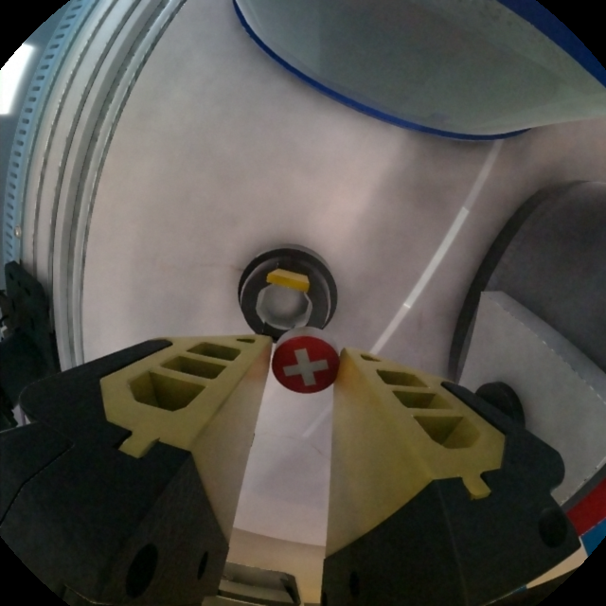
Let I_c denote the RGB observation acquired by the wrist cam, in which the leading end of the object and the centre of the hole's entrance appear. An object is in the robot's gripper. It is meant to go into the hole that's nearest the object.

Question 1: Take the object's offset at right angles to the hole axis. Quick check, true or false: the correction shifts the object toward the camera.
False
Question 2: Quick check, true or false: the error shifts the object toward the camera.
True
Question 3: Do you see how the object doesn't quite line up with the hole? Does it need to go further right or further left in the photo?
It needs to go further left.
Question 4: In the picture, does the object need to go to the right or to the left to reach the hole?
It needs to go to the left.
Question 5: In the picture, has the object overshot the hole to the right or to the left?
It has overshot to the right.
